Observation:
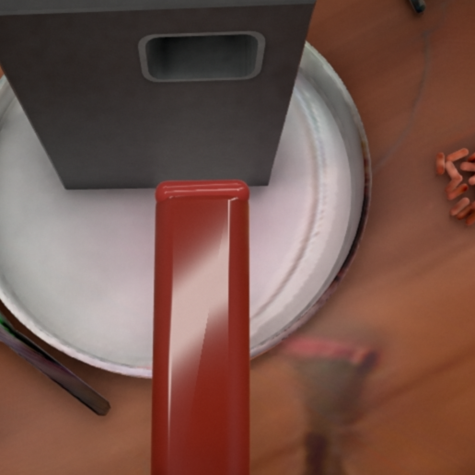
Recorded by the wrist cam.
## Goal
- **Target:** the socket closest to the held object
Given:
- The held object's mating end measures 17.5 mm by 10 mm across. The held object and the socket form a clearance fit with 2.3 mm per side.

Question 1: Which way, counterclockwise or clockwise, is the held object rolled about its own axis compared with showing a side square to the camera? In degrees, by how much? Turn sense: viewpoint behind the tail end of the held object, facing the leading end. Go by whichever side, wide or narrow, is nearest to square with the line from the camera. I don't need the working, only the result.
1 degree counterclockwise
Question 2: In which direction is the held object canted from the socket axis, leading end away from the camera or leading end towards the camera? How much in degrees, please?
3 degrees towards
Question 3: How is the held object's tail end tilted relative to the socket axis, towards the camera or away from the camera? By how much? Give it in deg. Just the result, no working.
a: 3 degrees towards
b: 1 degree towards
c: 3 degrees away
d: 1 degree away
c
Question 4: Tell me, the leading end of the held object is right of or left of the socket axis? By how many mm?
0.0 mm
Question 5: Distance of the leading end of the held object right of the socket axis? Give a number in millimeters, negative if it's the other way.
0.0
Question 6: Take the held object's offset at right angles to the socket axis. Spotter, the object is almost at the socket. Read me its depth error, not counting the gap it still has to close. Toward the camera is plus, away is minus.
+2.4 mm
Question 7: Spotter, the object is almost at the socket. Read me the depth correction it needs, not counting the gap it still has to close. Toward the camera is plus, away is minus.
-2.4 mm
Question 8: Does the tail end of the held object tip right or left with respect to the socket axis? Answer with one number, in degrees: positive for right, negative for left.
-1
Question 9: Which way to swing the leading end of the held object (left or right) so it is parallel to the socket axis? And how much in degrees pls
1 degree left
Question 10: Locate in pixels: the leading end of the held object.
(202, 186)
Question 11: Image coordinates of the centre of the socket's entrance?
(201, 58)
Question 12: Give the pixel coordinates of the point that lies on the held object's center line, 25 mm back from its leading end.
(201, 317)
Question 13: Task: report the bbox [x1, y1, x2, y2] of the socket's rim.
[143, 33, 259, 80]
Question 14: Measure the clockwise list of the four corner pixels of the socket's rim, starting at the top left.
(143, 37), (259, 33), (253, 76), (149, 80)
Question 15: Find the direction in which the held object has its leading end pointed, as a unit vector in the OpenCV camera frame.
[0.02, -0.99, 0.14]
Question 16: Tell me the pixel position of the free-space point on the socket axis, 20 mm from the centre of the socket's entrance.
(201, 150)
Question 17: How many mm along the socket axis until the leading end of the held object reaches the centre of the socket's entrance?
28.4 mm
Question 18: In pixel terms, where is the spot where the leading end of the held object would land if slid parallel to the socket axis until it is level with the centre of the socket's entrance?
(201, 51)
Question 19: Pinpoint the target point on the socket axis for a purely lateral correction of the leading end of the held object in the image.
(202, 191)
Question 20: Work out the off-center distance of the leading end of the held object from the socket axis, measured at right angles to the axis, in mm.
2.4
